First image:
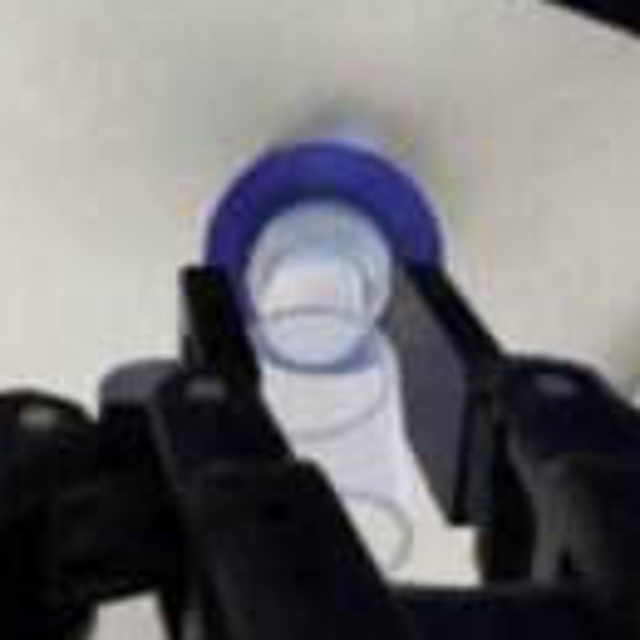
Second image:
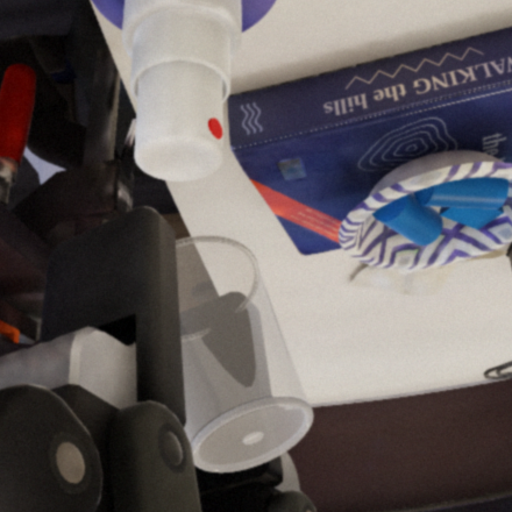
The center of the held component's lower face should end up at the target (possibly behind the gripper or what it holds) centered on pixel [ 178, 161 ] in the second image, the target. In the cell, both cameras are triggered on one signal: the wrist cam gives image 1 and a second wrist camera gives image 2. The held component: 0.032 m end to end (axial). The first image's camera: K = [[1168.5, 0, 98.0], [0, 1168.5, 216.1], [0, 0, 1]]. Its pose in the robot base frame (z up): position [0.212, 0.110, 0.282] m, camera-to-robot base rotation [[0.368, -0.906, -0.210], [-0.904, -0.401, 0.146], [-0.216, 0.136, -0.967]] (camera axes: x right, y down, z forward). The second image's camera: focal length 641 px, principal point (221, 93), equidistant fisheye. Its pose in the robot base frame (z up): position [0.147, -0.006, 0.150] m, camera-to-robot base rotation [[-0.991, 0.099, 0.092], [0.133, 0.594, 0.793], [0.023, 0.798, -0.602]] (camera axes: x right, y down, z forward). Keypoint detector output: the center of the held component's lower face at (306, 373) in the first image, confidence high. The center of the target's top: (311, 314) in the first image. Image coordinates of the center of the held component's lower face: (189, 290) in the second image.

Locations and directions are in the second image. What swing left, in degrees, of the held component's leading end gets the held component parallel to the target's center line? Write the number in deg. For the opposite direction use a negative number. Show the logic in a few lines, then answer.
Leading end at (189, 290)
30 mm back along its center line: (250, 431)
If it were straight, that would be at (190, 462)
The difference has a component of 56.3 px right
At about 6.65 px/mm, that's 56.3 / 6.65 = 8.5 mm
Its rear end leans asin(8.5 / 30) = 16° that way, so its leading end points left
Answer: -16
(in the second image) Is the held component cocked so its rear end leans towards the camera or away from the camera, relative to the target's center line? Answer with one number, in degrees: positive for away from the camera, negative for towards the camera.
-24
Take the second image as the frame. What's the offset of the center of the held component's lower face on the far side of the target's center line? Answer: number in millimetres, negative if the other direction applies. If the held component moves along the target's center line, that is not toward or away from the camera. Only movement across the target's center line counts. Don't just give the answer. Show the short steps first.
The second image: leading end at (189, 290), target at (178, 161)
The first image: leading end at (306, 373), target at (311, 314)
Let g be the gap along the axis, d the offset away from the second image's camera, and s the offset to the right in the second image
s ≈ 2.1 mm
In the second image it looks 22.6 mm out along the axis: 0.86 g + 0.51 d = 22.6
In the first image it looks 0.8 mm across the axis (right is positive): -0.91 d - 0.41 s = 0.8
Solving: g = 27.4 mm, d = -1.8 mm
Answer: -1.8
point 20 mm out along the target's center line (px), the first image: (306, 343)
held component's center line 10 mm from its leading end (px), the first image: (315, 422)
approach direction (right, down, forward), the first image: [0.22, -0.14, 0.97]
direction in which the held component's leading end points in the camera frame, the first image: [0.02, -0.57, 0.82]
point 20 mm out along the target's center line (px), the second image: (177, 255)
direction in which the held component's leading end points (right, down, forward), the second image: [-0.32, -0.47, 0.82]
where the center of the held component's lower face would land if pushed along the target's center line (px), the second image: (189, 156)
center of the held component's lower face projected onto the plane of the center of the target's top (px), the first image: (313, 330)
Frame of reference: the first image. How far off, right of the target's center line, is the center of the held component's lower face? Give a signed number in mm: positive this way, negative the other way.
0.4
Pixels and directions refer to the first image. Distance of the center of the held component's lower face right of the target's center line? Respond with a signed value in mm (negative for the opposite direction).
0.4
